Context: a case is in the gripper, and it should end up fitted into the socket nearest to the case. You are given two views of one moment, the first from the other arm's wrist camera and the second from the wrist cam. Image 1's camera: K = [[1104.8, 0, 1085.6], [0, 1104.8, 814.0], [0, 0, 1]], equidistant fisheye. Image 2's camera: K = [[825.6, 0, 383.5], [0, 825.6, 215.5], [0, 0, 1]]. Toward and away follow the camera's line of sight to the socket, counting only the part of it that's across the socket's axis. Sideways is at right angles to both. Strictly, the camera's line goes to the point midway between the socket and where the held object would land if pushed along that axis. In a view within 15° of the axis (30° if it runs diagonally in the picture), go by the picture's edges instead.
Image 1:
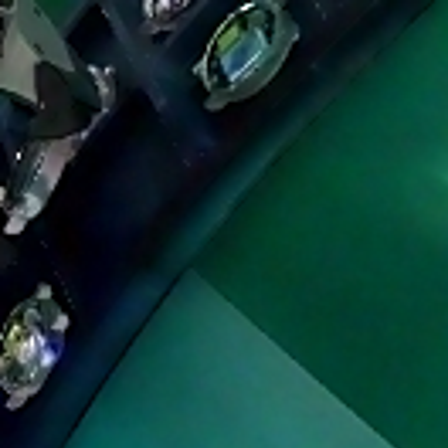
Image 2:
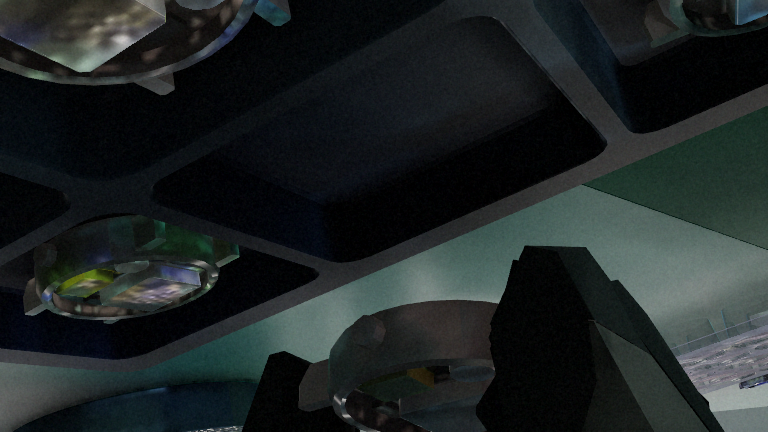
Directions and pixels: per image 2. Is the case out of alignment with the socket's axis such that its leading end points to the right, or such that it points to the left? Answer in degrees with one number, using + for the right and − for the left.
11

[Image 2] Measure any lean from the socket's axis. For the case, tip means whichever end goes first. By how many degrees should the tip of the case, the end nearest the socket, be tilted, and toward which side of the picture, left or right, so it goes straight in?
11° to the left

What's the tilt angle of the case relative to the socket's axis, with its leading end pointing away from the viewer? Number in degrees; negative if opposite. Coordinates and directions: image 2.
12

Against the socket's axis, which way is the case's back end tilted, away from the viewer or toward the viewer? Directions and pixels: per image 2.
Toward

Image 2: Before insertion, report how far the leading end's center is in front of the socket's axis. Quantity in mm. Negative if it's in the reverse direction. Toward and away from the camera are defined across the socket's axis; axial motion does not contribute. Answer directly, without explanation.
0.1

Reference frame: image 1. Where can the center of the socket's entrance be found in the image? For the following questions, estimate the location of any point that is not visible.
x=111, y=192

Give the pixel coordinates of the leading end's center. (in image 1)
x=50, y=169

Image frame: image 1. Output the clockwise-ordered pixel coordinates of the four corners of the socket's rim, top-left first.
x=140, y=80, x=191, y=172, x=87, y=312, x=41, y=212

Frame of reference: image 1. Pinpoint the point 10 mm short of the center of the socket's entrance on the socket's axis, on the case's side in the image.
x=92, y=185

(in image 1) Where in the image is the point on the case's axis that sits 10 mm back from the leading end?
x=27, y=161

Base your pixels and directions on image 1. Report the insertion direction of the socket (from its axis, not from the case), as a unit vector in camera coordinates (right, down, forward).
[-0.03, -0.18, 0.98]

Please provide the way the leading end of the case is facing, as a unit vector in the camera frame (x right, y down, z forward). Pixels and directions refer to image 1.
[0.22, -0.04, 0.97]

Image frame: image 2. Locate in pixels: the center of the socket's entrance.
x=398, y=170

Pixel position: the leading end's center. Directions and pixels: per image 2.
x=446, y=346

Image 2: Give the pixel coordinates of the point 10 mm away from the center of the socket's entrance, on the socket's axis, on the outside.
x=412, y=221

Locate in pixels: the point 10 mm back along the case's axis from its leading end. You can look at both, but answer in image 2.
x=449, y=407

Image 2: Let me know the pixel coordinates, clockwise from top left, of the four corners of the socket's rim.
x=134, y=194, x=486, y=5, x=612, y=150, x=347, y=265

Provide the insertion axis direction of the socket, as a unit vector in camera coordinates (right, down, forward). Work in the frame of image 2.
[-0.23, -0.90, 0.38]

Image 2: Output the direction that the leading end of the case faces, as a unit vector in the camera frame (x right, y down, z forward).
[-0.01, -0.84, 0.55]

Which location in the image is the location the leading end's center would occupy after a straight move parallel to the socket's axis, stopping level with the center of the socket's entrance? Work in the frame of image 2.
x=397, y=169

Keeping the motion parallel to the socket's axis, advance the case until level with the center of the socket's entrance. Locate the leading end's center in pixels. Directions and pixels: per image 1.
x=111, y=192

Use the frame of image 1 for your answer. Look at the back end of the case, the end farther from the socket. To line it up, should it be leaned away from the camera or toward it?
Toward it

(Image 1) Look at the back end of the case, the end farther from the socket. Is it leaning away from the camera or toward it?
Away
